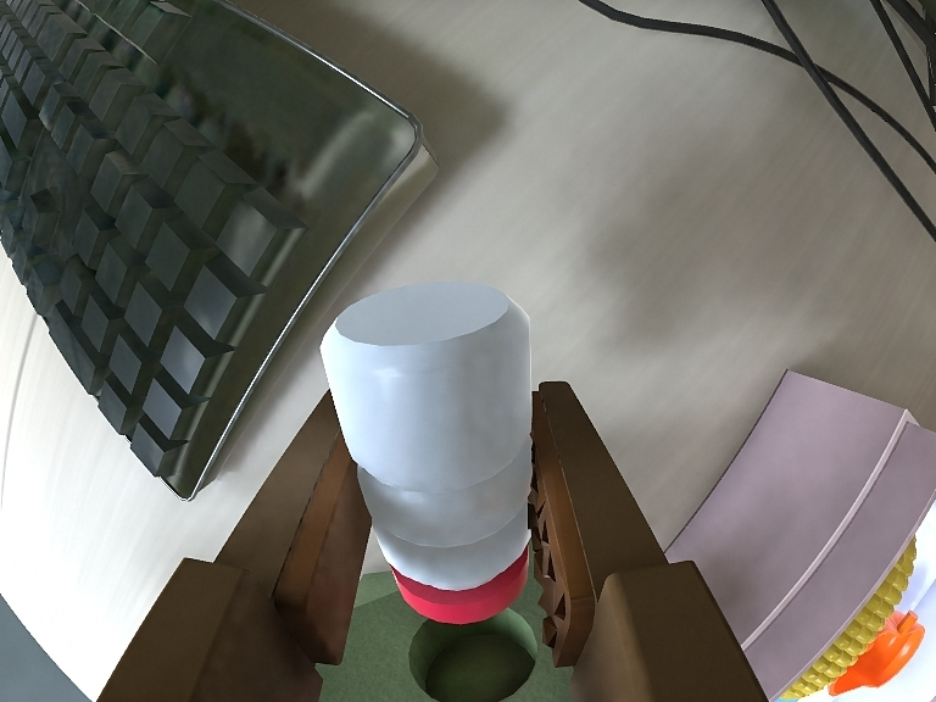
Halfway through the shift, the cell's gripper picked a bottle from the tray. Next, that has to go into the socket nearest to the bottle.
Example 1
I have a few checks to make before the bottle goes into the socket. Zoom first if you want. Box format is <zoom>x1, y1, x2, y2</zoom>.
<zoom>220, 162, 760, 702</zoom>
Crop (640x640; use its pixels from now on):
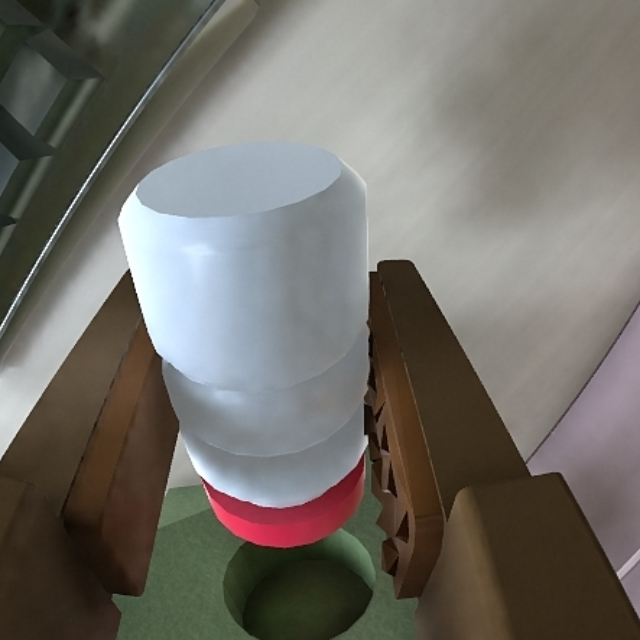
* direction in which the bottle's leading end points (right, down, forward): [0.09, 0.90, 0.43]
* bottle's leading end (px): (286, 485)

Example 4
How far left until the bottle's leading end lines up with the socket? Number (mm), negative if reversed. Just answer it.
2.2

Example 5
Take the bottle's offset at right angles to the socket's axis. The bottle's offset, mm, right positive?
2.2 mm

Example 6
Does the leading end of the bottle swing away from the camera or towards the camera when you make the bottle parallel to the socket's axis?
towards

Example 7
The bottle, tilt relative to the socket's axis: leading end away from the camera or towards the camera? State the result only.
away
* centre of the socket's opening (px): (298, 580)

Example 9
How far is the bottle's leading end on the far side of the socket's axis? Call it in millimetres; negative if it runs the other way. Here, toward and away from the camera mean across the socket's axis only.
4.9

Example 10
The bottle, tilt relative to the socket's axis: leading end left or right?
left

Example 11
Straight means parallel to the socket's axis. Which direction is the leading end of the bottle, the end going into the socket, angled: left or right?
left
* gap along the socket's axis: 18.7 mm
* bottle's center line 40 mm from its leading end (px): (243, 214)
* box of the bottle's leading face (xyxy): [210, 428, 364, 551]
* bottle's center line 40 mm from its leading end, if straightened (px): (223, 209)
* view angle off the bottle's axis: 36°
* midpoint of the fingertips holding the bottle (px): (270, 314)
